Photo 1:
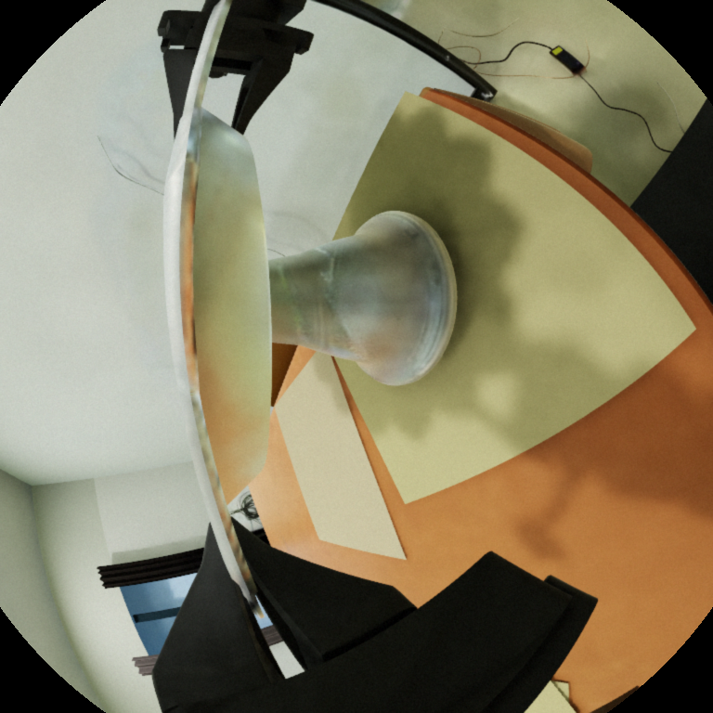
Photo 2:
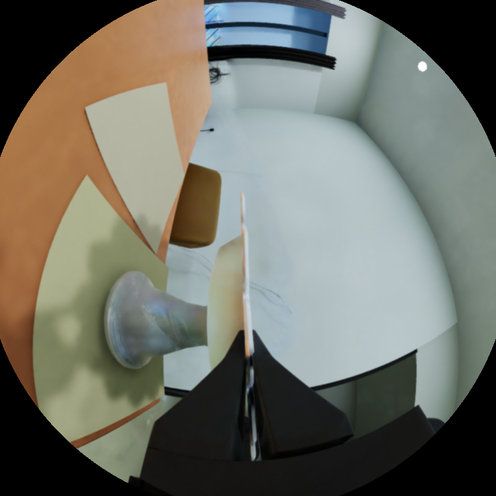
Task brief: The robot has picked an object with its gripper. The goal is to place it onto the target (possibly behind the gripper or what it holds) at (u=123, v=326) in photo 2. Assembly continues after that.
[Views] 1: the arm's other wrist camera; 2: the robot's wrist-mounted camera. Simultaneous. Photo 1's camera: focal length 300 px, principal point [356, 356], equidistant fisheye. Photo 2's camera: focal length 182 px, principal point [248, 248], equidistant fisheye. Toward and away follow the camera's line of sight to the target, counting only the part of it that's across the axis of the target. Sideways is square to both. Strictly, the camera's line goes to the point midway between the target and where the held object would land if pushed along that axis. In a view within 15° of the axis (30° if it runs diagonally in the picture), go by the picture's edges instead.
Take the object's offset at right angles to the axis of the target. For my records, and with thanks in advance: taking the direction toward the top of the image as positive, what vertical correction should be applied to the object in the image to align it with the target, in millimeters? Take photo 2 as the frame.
-11.4 mm

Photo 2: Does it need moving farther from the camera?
No.

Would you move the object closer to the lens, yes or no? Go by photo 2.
Yes

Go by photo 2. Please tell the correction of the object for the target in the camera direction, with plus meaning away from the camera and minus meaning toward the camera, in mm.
-13.4 mm
